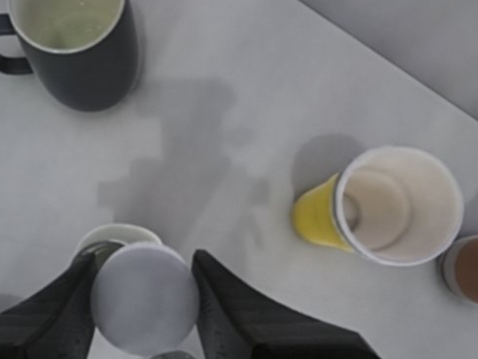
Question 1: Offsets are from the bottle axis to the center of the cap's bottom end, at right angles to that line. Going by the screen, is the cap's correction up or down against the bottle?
The correction is up on the screen.

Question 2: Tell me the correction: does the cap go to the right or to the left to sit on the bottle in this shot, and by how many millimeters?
To the left, 16 millimeters

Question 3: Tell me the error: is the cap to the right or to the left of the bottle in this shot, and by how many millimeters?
To the right, 16 millimeters

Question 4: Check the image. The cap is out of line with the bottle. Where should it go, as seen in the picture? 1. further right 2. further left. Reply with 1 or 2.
2

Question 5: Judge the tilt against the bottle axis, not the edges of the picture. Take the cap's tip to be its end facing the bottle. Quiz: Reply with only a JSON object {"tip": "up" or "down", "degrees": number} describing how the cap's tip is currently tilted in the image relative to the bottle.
{"tip": "up", "degrees": 6.2}

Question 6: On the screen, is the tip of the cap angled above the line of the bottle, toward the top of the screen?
Yes

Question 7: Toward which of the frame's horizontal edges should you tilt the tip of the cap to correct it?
Toward the bottom edge
